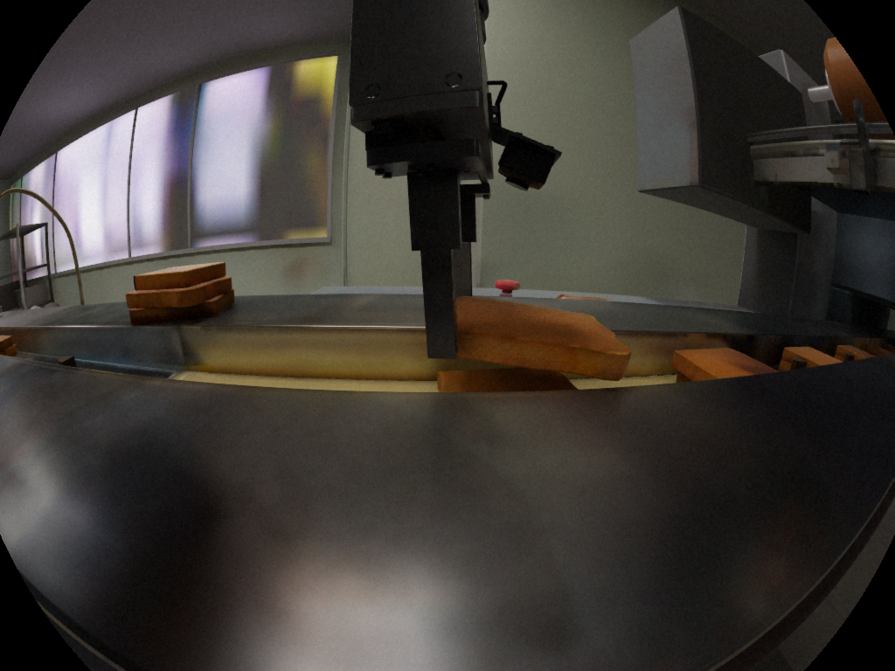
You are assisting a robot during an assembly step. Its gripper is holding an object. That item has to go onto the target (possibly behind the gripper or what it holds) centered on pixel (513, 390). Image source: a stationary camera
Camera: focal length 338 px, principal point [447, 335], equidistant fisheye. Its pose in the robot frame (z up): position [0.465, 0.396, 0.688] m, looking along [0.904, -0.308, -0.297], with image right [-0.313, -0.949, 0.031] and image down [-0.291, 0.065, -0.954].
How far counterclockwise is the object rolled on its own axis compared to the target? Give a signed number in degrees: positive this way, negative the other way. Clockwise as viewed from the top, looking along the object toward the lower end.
-18
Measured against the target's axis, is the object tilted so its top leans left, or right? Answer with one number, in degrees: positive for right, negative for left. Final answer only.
4
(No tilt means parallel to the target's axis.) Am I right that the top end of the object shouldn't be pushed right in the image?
Yes
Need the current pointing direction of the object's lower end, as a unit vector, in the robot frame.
[0.04, 0.05, -1.00]
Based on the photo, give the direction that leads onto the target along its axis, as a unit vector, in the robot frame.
[0.00, 0.00, -1.00]
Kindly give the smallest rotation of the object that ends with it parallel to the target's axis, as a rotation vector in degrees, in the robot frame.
[-3, 2, 0]
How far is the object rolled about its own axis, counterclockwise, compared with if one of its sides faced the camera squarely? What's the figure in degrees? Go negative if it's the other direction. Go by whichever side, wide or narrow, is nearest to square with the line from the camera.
4
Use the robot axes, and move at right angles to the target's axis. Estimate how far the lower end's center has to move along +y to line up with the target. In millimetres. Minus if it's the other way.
4.7
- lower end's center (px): [527, 342]
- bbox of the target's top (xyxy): [435, 365, 607, 427]
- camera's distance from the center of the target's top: 19.0 cm
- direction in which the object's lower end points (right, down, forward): [-0.09, 0.94, 0.32]
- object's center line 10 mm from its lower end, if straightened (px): [529, 324]
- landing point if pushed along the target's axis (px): [522, 390]
